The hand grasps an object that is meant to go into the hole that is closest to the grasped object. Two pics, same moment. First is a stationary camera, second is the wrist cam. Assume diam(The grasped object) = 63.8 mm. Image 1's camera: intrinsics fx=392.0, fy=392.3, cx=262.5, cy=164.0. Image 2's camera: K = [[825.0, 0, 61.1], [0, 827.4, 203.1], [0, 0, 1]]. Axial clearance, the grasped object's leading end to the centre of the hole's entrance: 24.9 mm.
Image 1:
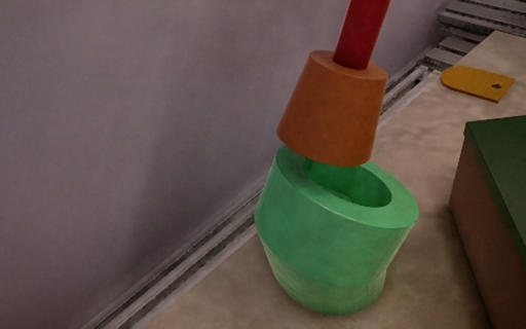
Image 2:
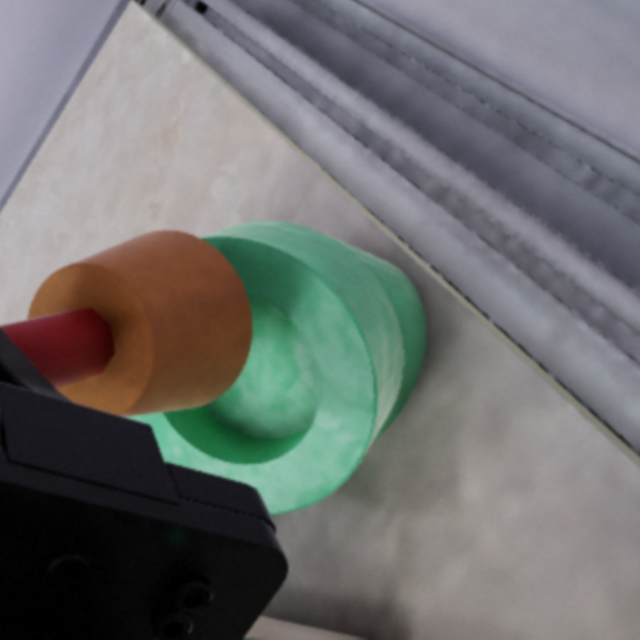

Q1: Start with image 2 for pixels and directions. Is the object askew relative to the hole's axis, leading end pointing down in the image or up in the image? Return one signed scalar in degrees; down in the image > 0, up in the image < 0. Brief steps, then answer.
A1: Leading end at (169, 319)
50 mm back along its center line: (89, 340)
If it were straight, that would be at (101, 355)
The difference has a component of 12.6 px up in the image
At about 3.15 px/mm, that's 12.6 / 3.15 = 4.0 mm
Its rear end leans asin(4.0 / 50) = 5° that way, so its leading end points down in the image
=> +5
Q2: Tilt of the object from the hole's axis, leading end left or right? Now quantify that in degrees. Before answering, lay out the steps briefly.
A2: Leading end at (169, 319)
50 mm back along its center line: (89, 340)
If it were straight, that would be at (101, 355)
The difference has a component of 11.8 px left
At about 2.87 px/mm, that's 11.8 / 2.87 = 4.1 mm
Its rear end leans asin(4.1 / 50) = 5° that way, so its leading end points right
=> 5 deg right
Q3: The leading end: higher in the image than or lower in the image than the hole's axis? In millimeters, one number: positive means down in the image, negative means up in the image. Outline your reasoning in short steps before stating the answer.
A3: Leading end at (169, 319), hole at (229, 377)
Gap along the axis ≈ 24.9 mm
Pushed straight in, it lands at (196, 304)
Its miss has a component of 66.7 px up in the image
Scale that way ≈ 2.56 px/mm
Offset = 66.7 / 2.56 = 26.1 mm
=> -26.1
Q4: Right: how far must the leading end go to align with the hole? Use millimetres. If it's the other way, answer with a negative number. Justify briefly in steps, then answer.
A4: Leading end at (169, 319), hole at (229, 377)
Gap along the axis ≈ 24.9 mm
Pushed straight in, it lands at (196, 304)
Its miss has a component of 35.3 px left
Scale that way ≈ 2.51 px/mm
Offset = 35.3 / 2.51 = 14.1 mm
=> +14.1
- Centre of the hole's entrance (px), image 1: (347, 178)
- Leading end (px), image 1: (323, 140)
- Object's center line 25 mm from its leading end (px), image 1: (334, 105)
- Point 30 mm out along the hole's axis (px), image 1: (364, 141)
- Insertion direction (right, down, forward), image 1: [-0.31, 0.84, 0.44]
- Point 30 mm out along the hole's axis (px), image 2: (198, 401)
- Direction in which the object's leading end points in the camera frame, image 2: [0.59, -0.02, 0.80]
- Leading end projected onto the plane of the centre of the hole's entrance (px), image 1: (309, 171)
